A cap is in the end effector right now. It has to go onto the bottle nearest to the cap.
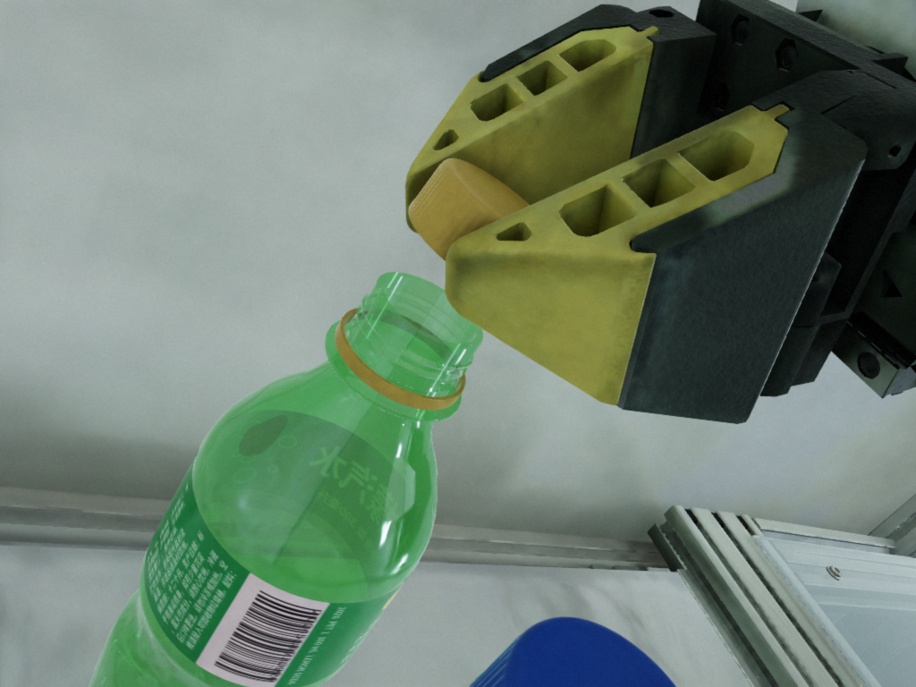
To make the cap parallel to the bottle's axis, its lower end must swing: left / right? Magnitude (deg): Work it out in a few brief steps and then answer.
Lower end at (468, 249)
10 mm back along its center line: (496, 212)
If it were straight, that would be at (492, 209)
The difference has a component of 4.9 px right
At about 4.94 px/mm, that's 4.9 / 4.94 = 1.0 mm
Its back end leans asin(1.0 / 10) = 6° that way, so its lower end points left
So: 6° right
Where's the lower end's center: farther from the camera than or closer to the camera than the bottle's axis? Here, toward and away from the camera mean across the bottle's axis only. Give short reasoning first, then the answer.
Lower end at (468, 249), bottle at (431, 308)
Gap along the axis ≈ 12.2 mm
Pushed straight on, it lands at (439, 295)
Its miss has a component of 15.7 px farther from the camera
Scale that way ≈ 1.91 px/mm
Offset = 15.7 / 1.91 = 8.2 mm
So: Farther
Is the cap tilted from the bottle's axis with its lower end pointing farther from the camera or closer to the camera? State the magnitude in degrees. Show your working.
Lower end at (468, 249)
10 mm back along its center line: (496, 212)
If it were straight, that would be at (492, 209)
The difference has a component of 0.4 px farther from the camera
At about 1.31 px/mm, that's 0.4 / 1.31 = 0.3 mm
Its back end leans asin(0.3 / 10) = 2° that way, so its lower end points closer to the camera
So: 2° closer
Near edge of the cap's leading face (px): (455, 270)
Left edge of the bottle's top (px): (378, 276)
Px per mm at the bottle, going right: 4.9
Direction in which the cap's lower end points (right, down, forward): [-0.58, 0.71, 0.40]
